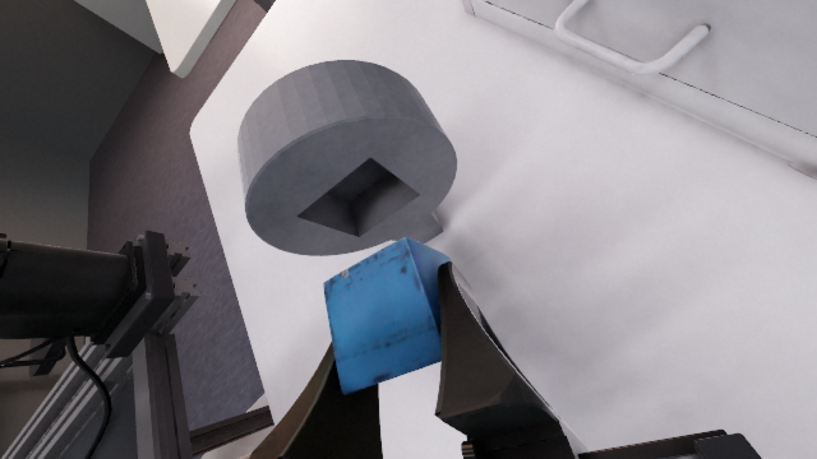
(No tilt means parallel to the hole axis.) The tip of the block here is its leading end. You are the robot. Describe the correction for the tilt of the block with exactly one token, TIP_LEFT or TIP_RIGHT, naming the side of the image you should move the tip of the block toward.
TIP_LEFT
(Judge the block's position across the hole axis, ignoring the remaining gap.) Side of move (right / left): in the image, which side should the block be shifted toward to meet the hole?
Left
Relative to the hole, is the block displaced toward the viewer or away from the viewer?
Away from the viewer
